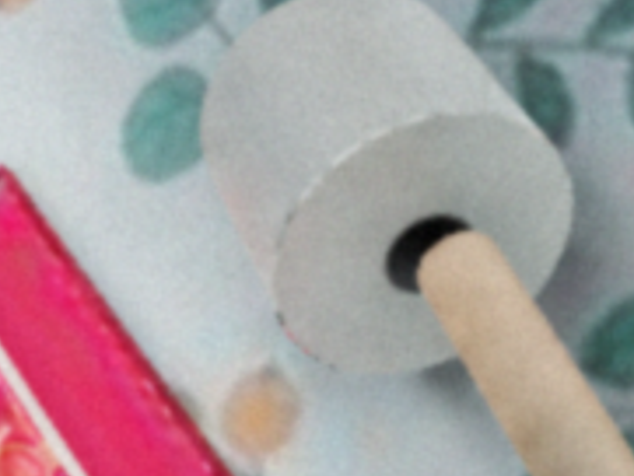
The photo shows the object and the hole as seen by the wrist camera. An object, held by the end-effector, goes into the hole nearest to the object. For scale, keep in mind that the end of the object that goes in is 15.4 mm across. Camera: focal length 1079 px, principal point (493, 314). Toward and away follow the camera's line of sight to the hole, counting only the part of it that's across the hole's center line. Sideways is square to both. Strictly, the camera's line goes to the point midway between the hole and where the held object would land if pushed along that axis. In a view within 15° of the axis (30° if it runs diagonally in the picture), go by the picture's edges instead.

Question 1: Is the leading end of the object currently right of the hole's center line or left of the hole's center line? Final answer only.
right
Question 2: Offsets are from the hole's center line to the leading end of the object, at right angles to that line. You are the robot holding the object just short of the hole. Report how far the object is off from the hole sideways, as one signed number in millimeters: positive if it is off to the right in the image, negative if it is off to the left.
+3 mm
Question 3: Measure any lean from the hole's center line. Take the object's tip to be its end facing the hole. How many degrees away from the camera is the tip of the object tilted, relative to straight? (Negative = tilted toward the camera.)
-12°
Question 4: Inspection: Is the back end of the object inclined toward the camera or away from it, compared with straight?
The back end is inclined 12° away from the camera.
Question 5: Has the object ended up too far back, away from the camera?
No
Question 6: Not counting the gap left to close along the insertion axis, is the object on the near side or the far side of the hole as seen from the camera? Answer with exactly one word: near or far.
near
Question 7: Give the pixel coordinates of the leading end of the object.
(447, 249)
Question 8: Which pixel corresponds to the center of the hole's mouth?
(430, 254)
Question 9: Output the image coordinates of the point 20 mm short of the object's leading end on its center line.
(500, 334)
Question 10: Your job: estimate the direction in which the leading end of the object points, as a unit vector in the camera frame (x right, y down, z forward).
[-0.47, -0.74, 0.48]
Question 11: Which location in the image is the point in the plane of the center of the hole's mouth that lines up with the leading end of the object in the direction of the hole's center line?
(430, 224)
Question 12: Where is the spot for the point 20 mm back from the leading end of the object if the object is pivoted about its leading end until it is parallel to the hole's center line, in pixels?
(495, 320)
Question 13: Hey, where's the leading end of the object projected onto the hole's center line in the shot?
(446, 280)
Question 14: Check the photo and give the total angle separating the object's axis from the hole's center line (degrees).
13
